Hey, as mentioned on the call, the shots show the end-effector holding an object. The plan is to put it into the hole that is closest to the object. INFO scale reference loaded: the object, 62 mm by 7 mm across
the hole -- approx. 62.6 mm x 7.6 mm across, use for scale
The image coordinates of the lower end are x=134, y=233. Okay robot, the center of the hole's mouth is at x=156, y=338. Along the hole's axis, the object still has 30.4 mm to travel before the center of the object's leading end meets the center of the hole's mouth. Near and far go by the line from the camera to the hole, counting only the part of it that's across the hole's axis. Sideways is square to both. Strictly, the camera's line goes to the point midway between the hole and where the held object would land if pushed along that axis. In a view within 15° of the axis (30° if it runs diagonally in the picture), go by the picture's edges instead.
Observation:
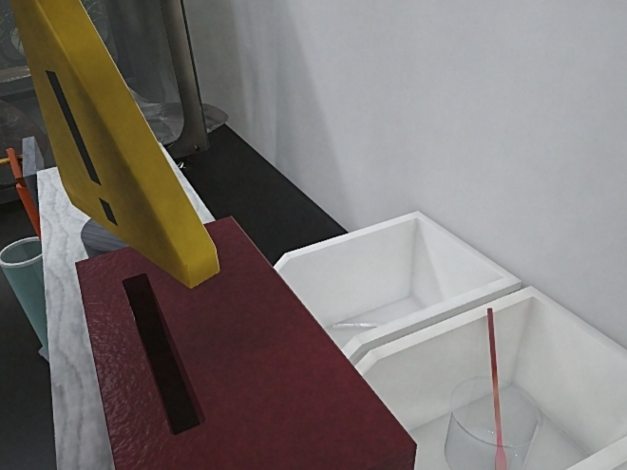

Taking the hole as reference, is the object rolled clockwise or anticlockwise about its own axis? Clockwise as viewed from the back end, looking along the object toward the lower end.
anticlockwise
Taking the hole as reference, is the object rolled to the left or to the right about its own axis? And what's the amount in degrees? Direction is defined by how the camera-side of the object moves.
right, 16 degrees
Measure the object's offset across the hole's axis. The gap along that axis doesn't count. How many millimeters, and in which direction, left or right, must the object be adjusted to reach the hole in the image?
3 mm, left
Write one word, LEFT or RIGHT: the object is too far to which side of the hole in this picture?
RIGHT
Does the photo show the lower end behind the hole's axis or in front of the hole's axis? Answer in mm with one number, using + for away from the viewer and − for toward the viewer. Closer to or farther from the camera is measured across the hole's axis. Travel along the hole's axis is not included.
1
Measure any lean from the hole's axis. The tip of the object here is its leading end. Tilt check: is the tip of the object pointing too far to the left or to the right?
right
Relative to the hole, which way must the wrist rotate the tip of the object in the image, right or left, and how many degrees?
Left, 4 degrees
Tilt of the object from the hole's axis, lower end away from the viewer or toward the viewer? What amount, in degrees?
toward, 3 degrees
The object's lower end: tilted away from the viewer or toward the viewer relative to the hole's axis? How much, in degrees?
toward, 3 degrees
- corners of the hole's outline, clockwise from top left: x=121, y=280, x=146, y=272, x=206, y=421, x=172, y=436
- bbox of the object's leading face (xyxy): [71, 195, 222, 291]
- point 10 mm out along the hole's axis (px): x=146, y=309
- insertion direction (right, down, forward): [0.09, 0.80, 0.59]
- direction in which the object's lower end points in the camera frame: [0.16, 0.81, 0.57]
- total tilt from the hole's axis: 4 degrees
